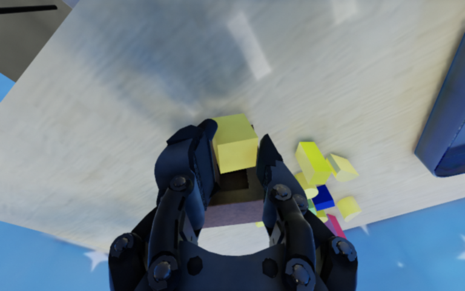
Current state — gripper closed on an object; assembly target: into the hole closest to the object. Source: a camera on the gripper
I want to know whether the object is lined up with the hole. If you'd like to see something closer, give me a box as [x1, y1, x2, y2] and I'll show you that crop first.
[190, 100, 300, 210]
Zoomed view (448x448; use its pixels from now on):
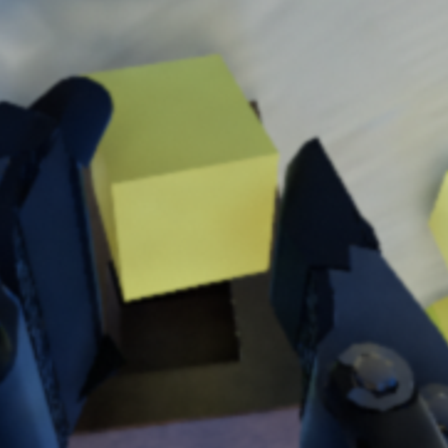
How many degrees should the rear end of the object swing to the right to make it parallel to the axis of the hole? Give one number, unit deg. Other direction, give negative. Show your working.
Leading end at (175, 226)
20 mm back along its center line: (173, 148)
If it were straight, that would be at (160, 148)
The difference has a component of 12.6 px to the right
At about 5.52 px/mm, that's 12.6 / 5.52 = 2.3 mm
Its rear end leans asin(2.3 / 20) = 7° that way, so its leading end points to the left
=> -7
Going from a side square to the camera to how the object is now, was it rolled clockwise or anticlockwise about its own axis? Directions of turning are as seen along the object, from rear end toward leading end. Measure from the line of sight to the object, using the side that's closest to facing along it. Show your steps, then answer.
Across its leading end, its midline runs from (107, 240) to (240, 213)
Square to the camera, that would run from (106, 228) to (243, 224)
So it's rolled about 14° anticlockwise
=> Anticlockwise
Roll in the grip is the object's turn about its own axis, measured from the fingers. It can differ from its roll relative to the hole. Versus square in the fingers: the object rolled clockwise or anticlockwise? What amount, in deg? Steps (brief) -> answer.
Across its leading end, its midline runs from (107, 240) to (240, 213)
Square in the fingers, that would run from (106, 226) to (244, 227)
So it's rolled about 17° anticlockwise
=> Anticlockwise, 17°
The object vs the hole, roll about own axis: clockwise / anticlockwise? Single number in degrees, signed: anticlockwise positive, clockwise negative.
12
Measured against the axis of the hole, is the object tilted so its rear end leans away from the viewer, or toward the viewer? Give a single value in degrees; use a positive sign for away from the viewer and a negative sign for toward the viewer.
-2
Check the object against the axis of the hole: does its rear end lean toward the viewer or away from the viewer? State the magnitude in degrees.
Toward, 2°
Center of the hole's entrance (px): (168, 307)
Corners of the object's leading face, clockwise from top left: (93, 188), (216, 165), (268, 270), (124, 301)
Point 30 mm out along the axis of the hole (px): (147, 209)
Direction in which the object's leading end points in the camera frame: [0.02, 0.74, 0.67]
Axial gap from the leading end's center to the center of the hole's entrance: 24.2 mm
